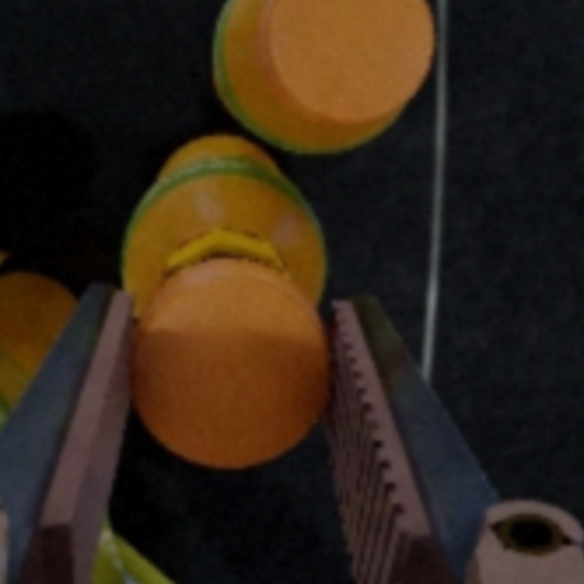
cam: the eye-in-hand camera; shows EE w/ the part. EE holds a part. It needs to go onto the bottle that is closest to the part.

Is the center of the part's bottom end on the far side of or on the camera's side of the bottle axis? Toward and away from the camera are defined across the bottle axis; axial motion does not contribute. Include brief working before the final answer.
Leading end at (228, 352), bottle at (226, 314)
Gap along the axis ≈ 9.0 mm
Pushed straight on, it lands at (227, 336)
Its miss has a component of 21.6 px away from the camera
Scale that way ≈ 5.3 px/mm
Offset = 21.6 / 5.3 = 4.1 mm
=> Far side

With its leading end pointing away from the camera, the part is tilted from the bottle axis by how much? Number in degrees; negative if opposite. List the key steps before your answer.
If it were straight, the part would be seen about 19° from end-on
It's seen about 12° from end-on
Its rear end leans 19 - 12 = 7° towards the camera, so its leading end points away from the camera
=> +7

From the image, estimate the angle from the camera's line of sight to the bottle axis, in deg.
16°

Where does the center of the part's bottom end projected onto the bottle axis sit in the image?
(227, 329)
